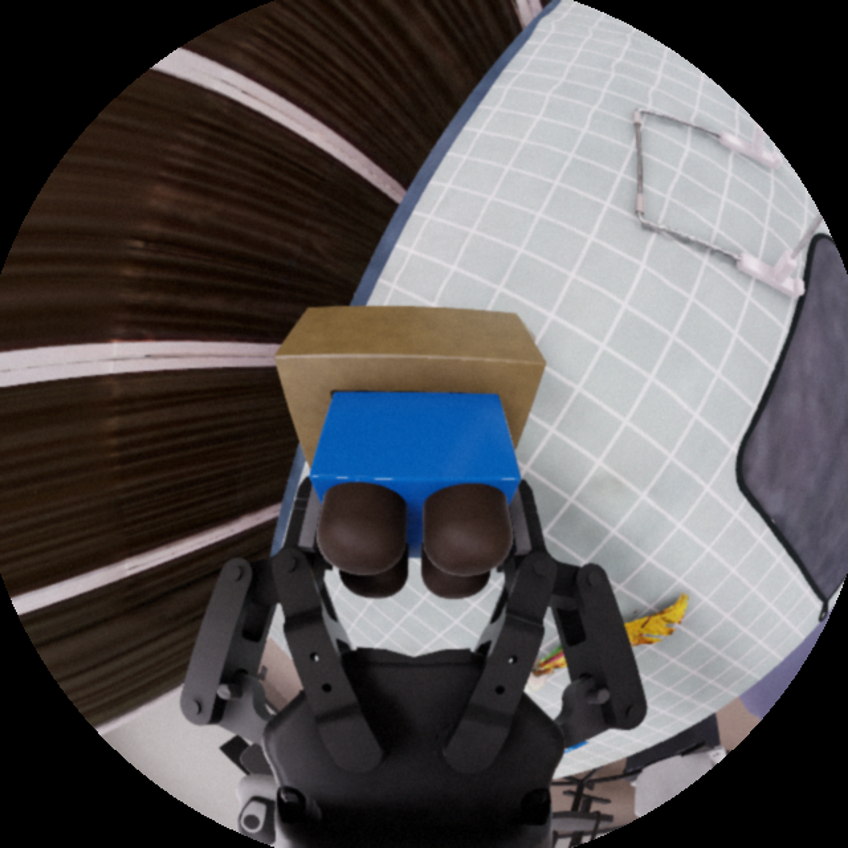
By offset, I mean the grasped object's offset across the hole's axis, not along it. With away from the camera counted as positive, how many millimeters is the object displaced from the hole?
-4.2 mm
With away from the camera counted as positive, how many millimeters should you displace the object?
4.2 mm
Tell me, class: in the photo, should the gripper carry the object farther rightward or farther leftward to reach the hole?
It should carry it farther leftward.
